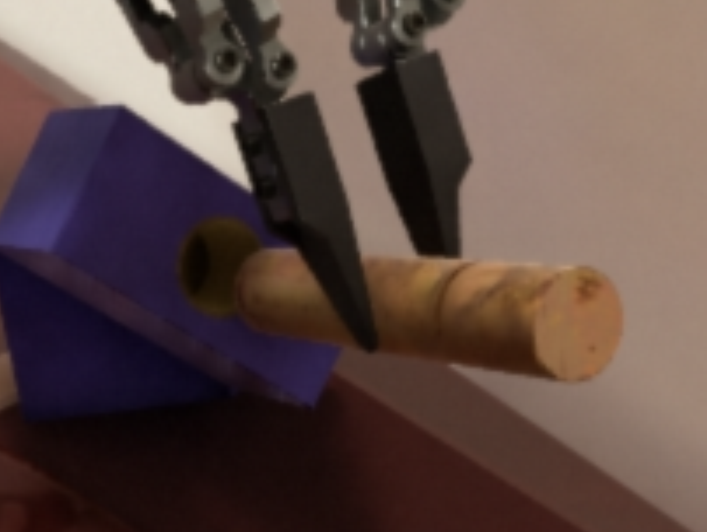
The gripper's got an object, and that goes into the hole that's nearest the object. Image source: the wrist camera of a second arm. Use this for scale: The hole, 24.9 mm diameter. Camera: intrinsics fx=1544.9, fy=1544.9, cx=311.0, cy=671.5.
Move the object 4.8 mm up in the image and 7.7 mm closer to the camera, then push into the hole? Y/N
Yes. It's already straight, so go ahead.
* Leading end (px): (269, 291)
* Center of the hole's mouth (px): (222, 267)
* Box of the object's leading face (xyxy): [232, 248, 306, 333]
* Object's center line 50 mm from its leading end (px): (359, 301)
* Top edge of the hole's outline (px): (227, 222)
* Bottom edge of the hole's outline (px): (217, 312)
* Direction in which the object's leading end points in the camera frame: [-0.47, -0.26, 0.84]
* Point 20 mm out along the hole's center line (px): (253, 271)
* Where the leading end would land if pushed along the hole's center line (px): (244, 287)
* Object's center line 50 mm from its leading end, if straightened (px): (359, 304)
